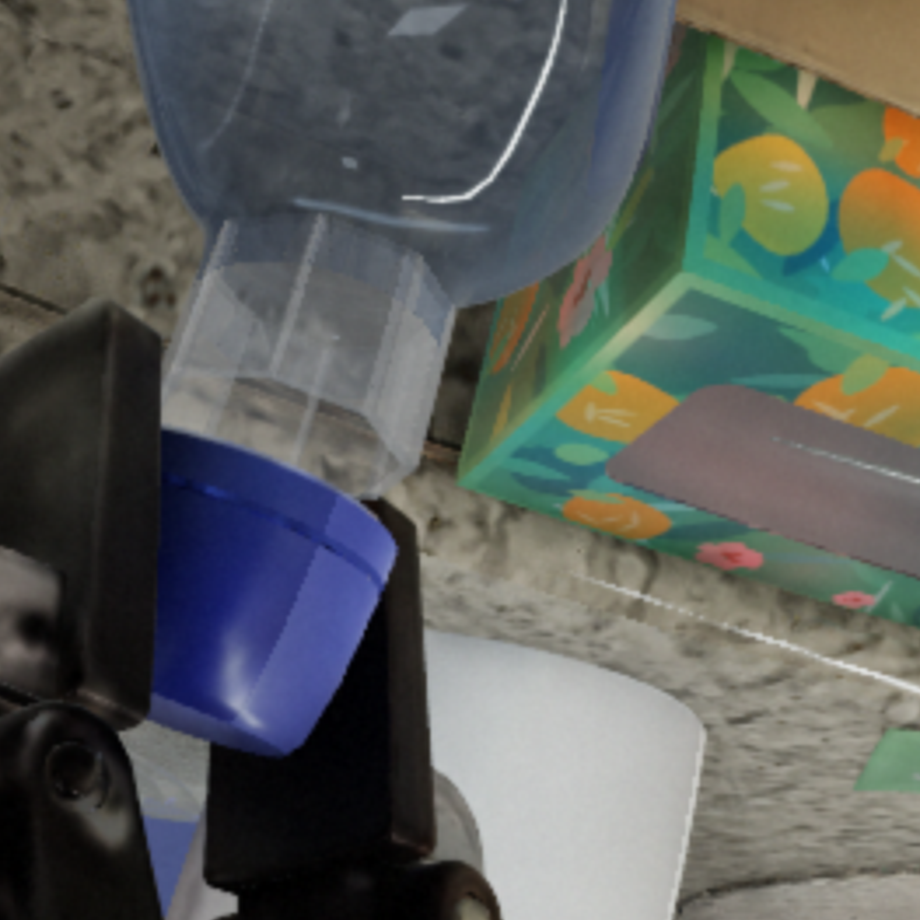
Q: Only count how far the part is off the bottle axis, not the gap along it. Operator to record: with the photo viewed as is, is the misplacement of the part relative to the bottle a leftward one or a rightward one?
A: Leftward
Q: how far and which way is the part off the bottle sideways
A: 2.3 mm left
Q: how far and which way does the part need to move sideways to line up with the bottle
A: 2.3 mm right
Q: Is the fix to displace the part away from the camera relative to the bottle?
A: No
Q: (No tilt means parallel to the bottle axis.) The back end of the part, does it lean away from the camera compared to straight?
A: Yes
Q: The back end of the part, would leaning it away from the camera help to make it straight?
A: No
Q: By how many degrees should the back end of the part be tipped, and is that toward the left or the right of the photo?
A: 2°, toward the right.
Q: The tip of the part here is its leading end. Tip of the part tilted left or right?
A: Right
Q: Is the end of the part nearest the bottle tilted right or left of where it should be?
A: right
